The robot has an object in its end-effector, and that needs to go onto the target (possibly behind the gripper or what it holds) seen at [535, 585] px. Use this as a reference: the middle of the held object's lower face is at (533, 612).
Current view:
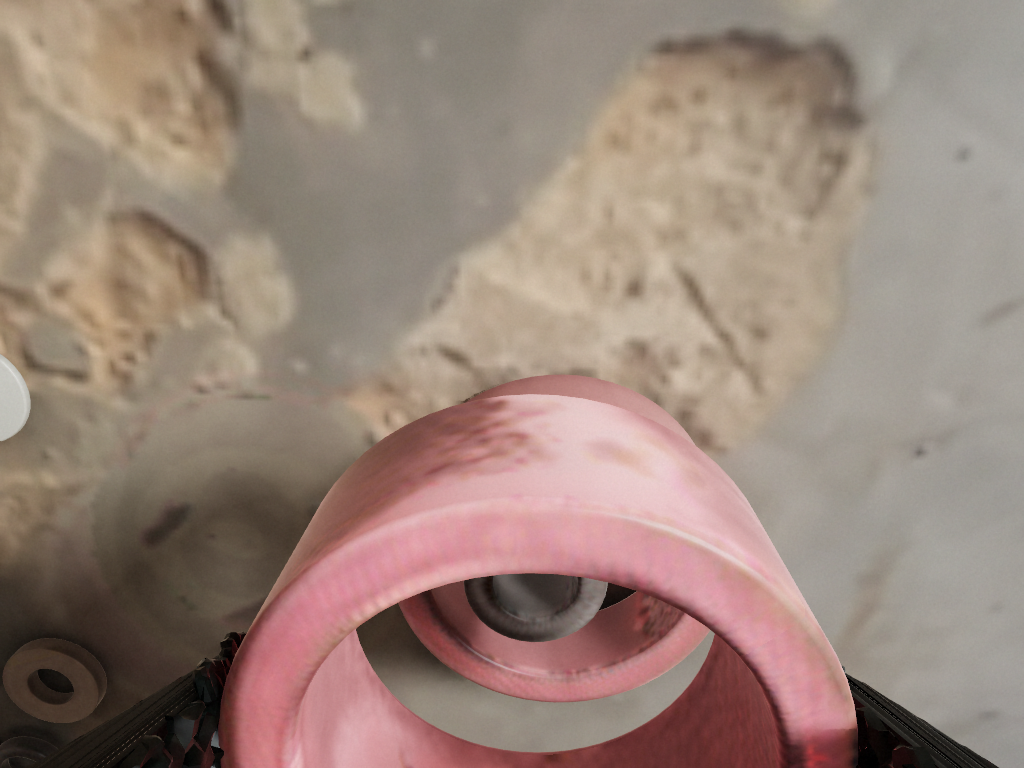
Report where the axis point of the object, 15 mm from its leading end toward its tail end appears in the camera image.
(533, 688)
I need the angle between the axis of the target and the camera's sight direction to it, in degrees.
37
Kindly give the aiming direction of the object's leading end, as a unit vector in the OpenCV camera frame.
[0.03, -0.34, 0.94]
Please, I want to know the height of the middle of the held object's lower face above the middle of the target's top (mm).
28
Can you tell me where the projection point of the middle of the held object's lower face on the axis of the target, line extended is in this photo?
(537, 697)
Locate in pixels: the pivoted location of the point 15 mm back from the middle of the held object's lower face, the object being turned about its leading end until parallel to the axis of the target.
(535, 688)
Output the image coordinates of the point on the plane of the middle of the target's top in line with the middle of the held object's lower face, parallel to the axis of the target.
(532, 512)
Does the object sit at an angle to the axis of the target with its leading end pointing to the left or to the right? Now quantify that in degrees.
1 degree right
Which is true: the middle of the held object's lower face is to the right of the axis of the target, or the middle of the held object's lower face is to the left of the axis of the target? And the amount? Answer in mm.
0 mm
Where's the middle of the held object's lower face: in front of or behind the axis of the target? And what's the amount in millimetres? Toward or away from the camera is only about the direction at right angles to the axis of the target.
16 mm in front
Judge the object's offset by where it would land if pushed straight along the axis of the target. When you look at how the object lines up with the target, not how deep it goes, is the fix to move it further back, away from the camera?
Yes
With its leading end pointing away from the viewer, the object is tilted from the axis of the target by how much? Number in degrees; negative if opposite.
1
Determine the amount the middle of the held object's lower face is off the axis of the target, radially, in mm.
16
